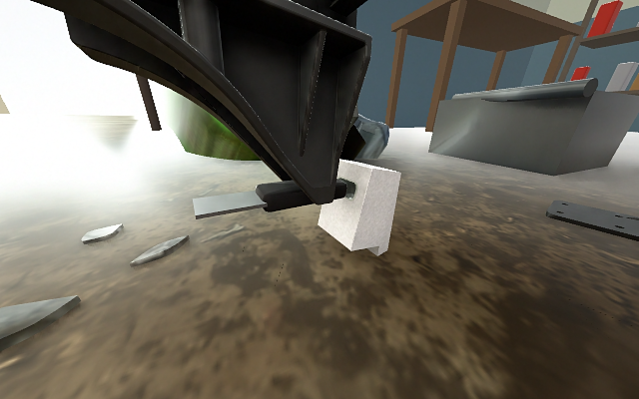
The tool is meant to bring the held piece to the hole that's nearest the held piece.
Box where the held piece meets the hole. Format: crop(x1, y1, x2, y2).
crop(200, 130, 400, 330)
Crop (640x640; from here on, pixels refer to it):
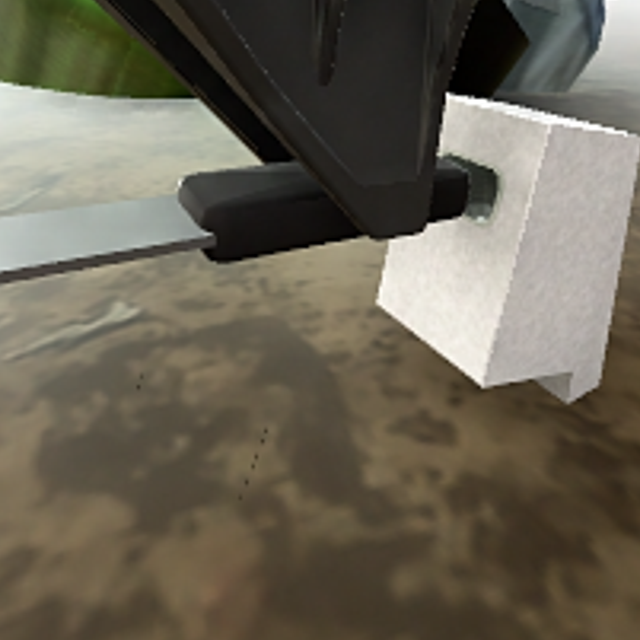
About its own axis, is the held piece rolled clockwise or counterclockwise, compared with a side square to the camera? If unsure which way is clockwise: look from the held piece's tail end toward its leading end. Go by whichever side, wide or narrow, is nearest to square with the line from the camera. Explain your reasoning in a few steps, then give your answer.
Across its leading end, its midline runs from [444, 200] to [450, 158]
Square to the camera, that would run from [450, 202] to [444, 157]
So it's rolled about 26° clockwise
So: Clockwise
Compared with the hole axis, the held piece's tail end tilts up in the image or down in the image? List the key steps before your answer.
Leading end at [447, 179]
50 mm back along its center line: [222, 214]
If it were straight, that would be at [224, 163]
The difference has a component of 50.9 px down in the image
At about 5.79 px/mm, that's 50.9 / 5.79 = 8.8 mm
Its tail end leans asin(8.8 / 50) = 10° that way, so its leading end points up in the image
So: Down
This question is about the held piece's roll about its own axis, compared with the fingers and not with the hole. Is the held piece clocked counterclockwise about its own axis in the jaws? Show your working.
Across its leading end, its midline runs from [444, 200] to [450, 158]
Square in the fingers, that would run from [446, 201] to [448, 157]
So it's rolled about 10° clockwise
So: No
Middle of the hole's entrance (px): [464, 186]
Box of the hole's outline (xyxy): [433, 153, 498, 221]
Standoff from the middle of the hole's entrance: 7.6 mm
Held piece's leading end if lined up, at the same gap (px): [438, 185]
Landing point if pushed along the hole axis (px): [473, 181]
